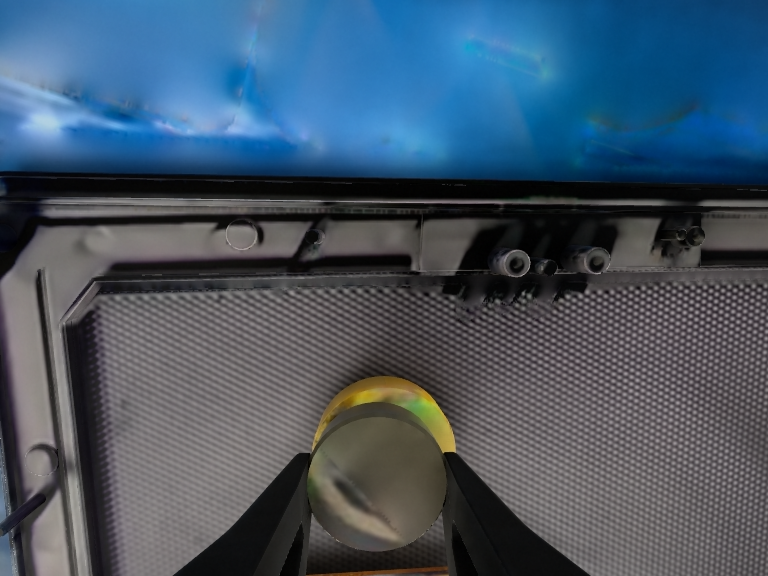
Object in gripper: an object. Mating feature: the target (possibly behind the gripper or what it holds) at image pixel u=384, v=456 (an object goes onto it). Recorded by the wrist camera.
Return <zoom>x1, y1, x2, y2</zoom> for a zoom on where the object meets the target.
<zoom>230, 300, 490, 560</zoom>
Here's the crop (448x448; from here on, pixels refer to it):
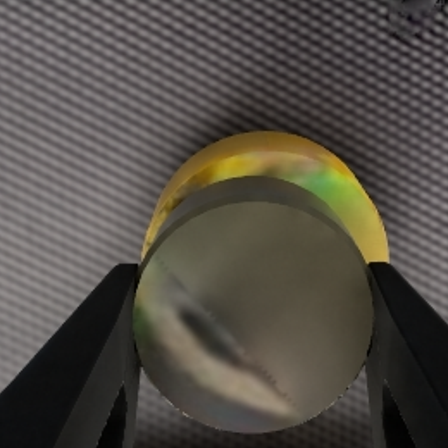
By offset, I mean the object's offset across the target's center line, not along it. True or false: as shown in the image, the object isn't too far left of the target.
False
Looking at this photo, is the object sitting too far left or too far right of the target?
It's sitting too far left.
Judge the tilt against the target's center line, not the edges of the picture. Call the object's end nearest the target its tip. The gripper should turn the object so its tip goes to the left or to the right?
So the tip goes to the left.
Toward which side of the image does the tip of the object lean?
Right
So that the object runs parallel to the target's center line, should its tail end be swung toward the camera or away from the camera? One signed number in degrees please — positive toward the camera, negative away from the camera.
-3
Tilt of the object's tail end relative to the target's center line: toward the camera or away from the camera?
Toward
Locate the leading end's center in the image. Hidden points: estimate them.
[252, 281]
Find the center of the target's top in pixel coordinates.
[266, 269]
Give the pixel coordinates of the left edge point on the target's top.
[140, 285]
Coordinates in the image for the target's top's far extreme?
[278, 385]
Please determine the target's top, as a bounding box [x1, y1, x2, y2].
[139, 148, 390, 386]
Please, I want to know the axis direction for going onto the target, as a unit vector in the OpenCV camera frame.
[-0.06, -0.12, 0.99]
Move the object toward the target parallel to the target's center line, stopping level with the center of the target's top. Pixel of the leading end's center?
[250, 250]
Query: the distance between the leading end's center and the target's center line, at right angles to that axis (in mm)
4
